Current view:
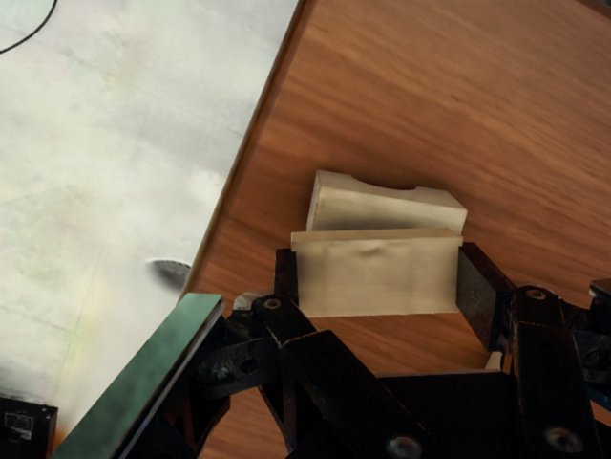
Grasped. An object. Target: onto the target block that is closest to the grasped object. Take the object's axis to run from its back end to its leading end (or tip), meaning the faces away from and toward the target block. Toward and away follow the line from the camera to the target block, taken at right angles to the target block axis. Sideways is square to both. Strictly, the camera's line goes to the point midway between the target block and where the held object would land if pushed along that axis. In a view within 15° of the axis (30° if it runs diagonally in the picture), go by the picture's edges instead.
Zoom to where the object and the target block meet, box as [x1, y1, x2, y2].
[200, 90, 510, 400]
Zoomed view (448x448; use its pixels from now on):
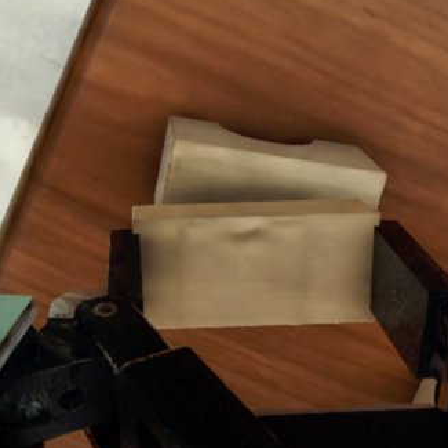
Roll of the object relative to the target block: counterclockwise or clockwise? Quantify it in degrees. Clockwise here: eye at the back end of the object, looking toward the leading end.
11 deg counterclockwise
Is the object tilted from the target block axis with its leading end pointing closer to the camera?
no
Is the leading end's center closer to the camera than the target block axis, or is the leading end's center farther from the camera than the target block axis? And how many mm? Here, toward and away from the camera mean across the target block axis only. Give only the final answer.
4.3 mm farther
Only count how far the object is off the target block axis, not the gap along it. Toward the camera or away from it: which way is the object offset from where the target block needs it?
Away
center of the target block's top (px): (271, 204)
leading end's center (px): (246, 253)
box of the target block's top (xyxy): [154, 138, 390, 264]
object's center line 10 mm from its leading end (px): (253, 265)
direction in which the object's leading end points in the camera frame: [-0.03, -0.21, 0.98]
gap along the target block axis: 14.5 mm
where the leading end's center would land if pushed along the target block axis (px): (238, 232)
